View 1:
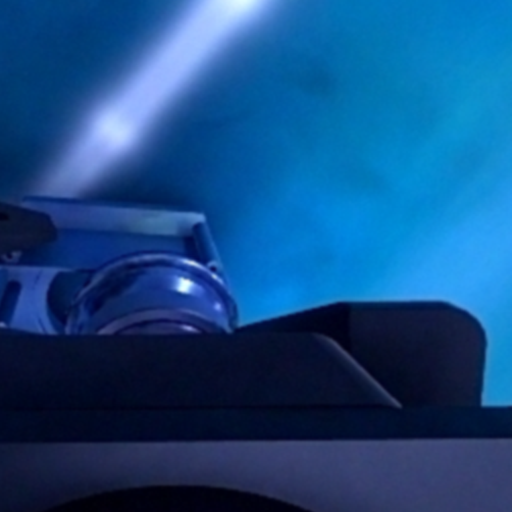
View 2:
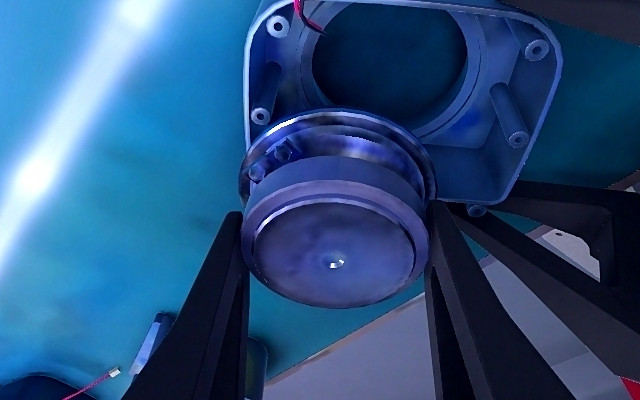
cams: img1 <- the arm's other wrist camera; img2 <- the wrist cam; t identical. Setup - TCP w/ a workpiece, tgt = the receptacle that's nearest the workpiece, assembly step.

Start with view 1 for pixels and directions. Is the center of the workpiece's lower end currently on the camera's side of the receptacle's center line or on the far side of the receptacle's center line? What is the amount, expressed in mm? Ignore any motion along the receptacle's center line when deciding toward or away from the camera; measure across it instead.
16.3 mm to the camera's side

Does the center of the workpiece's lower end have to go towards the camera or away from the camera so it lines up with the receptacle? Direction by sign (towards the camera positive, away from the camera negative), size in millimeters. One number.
-16.3

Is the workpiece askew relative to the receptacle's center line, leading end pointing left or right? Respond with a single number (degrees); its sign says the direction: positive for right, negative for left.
0
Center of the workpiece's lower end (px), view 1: (151, 324)
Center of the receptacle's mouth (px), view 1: (106, 345)
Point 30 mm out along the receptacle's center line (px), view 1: (104, 411)
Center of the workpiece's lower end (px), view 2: (337, 187)
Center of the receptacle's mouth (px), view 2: (393, 112)
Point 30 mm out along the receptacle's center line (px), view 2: (400, 187)
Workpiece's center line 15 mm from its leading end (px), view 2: (334, 227)
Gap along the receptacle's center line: 11.7 mm
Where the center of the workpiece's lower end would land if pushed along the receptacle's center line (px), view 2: (338, 161)
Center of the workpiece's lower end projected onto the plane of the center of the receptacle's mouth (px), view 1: (149, 303)

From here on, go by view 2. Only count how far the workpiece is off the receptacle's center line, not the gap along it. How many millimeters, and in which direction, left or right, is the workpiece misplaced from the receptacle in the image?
15.3 mm, left

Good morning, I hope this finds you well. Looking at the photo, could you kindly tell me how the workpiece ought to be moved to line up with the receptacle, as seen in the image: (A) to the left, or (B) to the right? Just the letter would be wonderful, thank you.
B
